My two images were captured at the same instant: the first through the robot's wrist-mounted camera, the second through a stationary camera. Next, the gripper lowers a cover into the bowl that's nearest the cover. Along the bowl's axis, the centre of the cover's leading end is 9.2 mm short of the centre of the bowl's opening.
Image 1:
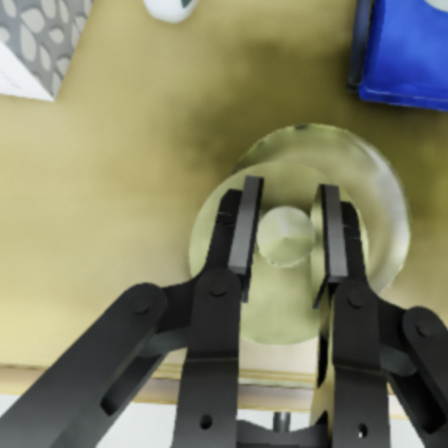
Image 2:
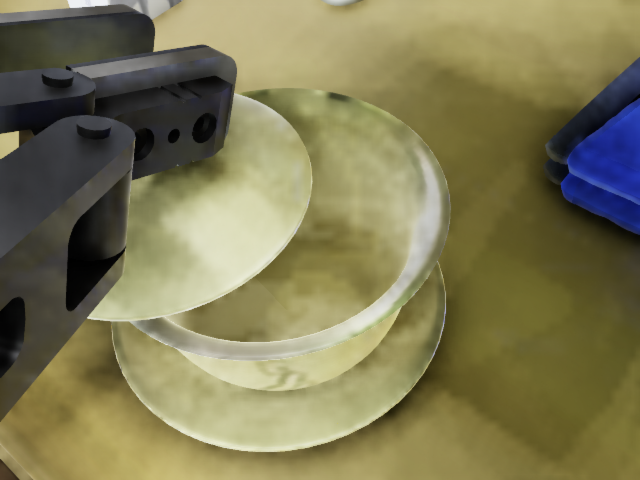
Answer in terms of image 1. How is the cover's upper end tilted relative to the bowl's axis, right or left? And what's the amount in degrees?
2 degrees left
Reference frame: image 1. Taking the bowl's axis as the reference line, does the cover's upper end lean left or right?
Left
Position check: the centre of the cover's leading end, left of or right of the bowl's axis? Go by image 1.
Left
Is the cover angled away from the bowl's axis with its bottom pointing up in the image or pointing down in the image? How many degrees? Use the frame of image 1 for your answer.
1 degree up
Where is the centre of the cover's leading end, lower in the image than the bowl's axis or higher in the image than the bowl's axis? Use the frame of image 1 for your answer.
Lower
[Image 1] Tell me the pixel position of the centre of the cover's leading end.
(281, 246)
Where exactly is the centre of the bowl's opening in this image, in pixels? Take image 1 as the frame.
(317, 210)
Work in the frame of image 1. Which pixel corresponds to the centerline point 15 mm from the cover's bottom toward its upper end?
(283, 240)
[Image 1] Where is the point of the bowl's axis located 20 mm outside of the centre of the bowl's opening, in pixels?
(326, 200)
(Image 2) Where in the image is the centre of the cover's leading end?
(157, 192)
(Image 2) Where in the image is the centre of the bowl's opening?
(265, 202)
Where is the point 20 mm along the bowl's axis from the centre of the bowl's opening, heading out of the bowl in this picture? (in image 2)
(255, 144)
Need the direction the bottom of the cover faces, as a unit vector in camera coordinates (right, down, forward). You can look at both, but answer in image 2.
[0.10, 0.65, 0.75]
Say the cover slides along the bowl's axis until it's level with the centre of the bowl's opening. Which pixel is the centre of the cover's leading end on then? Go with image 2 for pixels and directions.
(165, 217)
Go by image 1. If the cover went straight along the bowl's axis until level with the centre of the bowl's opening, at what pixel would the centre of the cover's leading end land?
(278, 249)
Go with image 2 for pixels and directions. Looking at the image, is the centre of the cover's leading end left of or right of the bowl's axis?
Left
